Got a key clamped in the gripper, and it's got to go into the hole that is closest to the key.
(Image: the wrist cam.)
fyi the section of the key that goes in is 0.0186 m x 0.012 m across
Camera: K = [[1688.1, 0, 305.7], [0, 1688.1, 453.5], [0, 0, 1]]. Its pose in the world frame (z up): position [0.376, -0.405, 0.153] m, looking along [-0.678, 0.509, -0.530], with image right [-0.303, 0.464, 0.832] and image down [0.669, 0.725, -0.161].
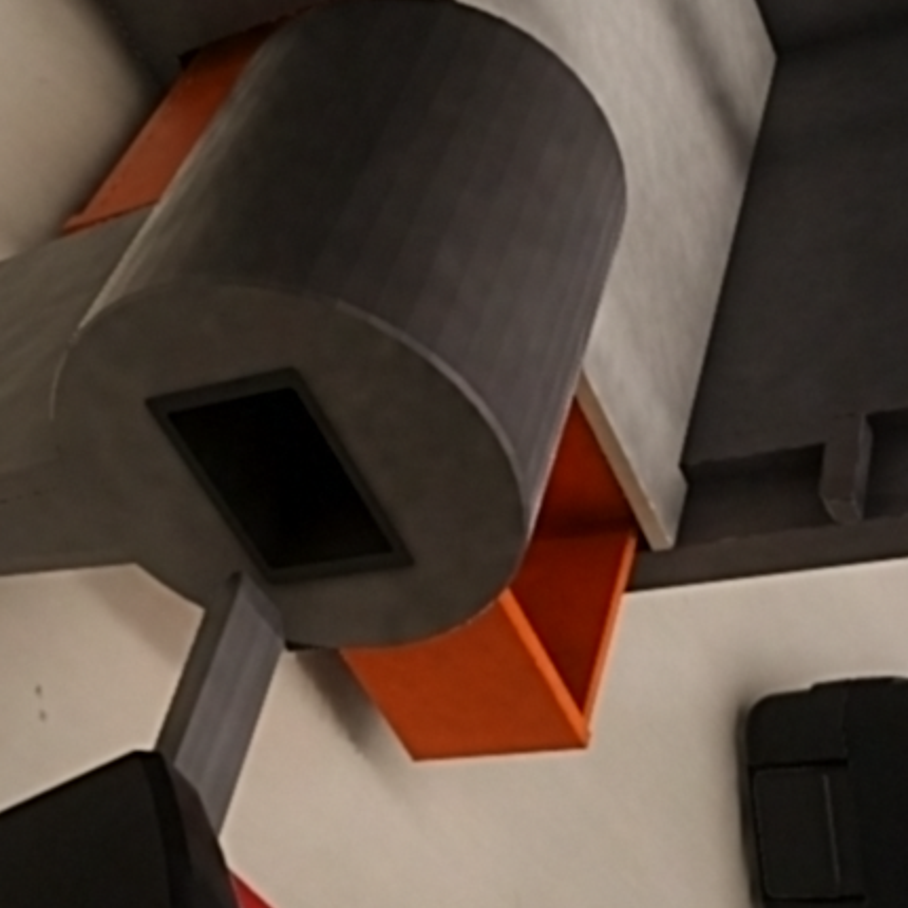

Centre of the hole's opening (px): (281, 483)
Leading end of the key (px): (257, 591)
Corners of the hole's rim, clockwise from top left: (164, 413), (292, 386), (395, 551), (270, 570)
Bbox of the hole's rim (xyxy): [164, 386, 395, 570]
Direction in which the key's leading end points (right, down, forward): [0.27, -0.75, 0.60]
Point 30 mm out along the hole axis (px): (162, 741)
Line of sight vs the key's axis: 58 deg
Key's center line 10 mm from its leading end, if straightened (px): (218, 679)
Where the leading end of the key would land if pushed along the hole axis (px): (300, 494)

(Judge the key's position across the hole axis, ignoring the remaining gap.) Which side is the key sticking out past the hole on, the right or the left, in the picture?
right

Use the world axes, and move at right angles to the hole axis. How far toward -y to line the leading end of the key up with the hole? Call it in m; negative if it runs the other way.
0.0017

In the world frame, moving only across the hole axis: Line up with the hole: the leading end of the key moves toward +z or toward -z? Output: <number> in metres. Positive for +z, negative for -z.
-0.0012

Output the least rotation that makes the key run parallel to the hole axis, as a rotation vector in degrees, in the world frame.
[0, -1, -7]

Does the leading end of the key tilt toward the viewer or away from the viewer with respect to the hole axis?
Toward

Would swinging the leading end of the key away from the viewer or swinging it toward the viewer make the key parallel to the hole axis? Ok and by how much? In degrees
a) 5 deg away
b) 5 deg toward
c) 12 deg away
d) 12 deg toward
a

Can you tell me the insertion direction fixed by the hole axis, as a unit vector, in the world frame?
[-1.00, 0.00, 0.00]

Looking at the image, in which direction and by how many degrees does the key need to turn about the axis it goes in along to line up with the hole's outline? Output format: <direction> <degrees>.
clockwise 2

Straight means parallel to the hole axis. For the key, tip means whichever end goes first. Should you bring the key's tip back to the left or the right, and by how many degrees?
The right, 4°

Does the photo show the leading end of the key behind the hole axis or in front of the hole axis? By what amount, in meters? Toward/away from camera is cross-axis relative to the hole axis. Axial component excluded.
0.0003 m behind

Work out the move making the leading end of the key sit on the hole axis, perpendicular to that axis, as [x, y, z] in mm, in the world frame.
[0.0, -1.7, -1.2]
